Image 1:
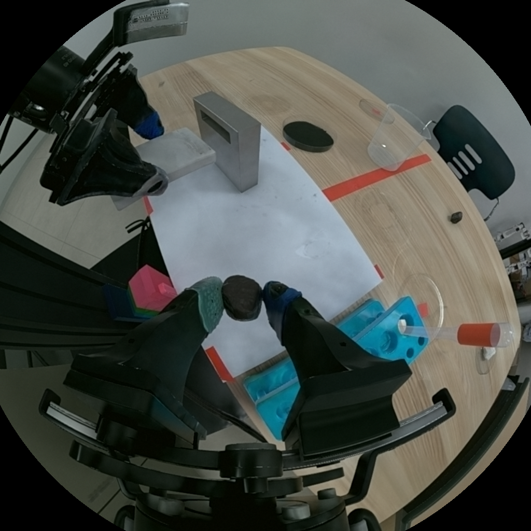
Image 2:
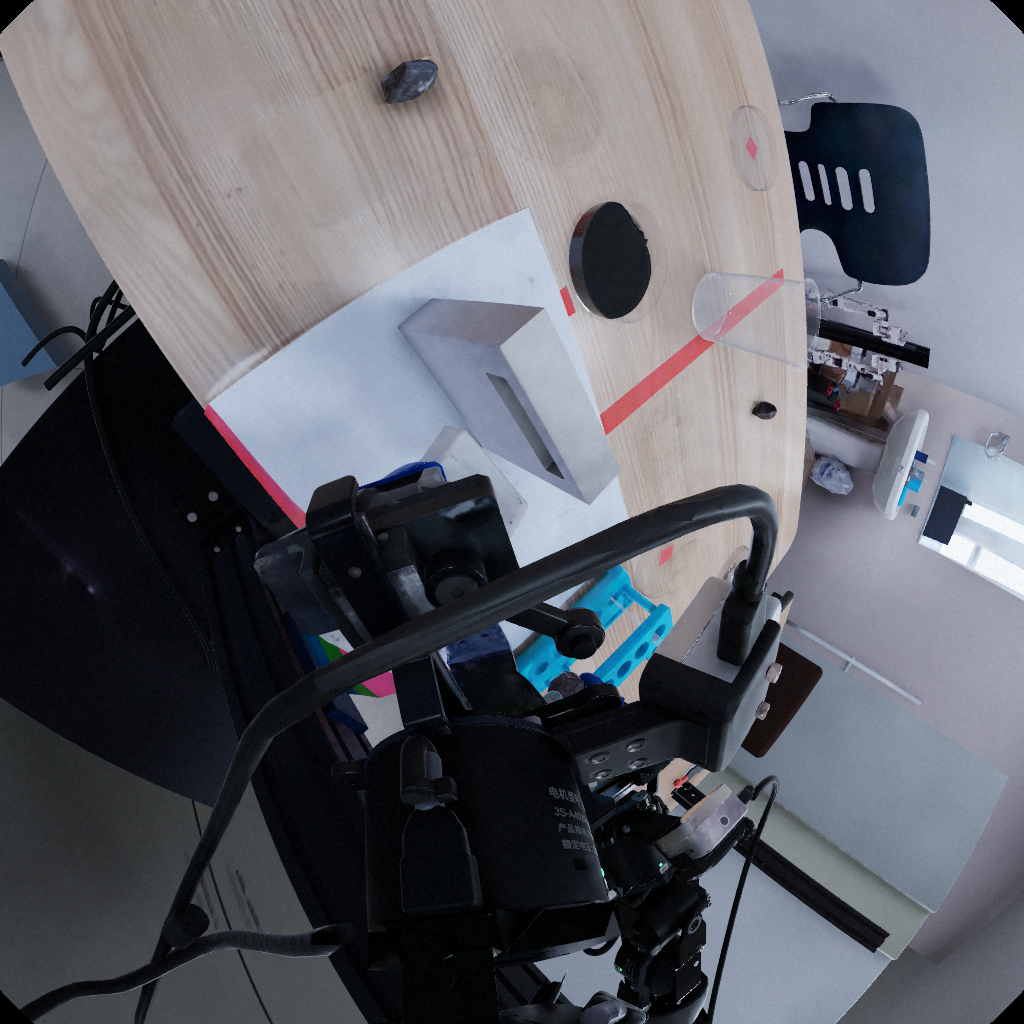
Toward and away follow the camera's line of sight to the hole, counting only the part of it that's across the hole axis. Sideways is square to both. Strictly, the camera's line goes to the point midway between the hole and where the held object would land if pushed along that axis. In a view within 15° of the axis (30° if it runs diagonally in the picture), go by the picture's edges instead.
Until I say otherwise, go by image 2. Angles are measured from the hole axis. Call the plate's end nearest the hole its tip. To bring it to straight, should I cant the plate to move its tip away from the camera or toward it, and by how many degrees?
Tip toward the camera, 7°

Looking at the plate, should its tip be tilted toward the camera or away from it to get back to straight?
toward

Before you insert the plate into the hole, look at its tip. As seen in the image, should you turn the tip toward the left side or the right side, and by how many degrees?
The right side, 11 degrees

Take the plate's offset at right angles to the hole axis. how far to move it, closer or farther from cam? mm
closer, 11 mm
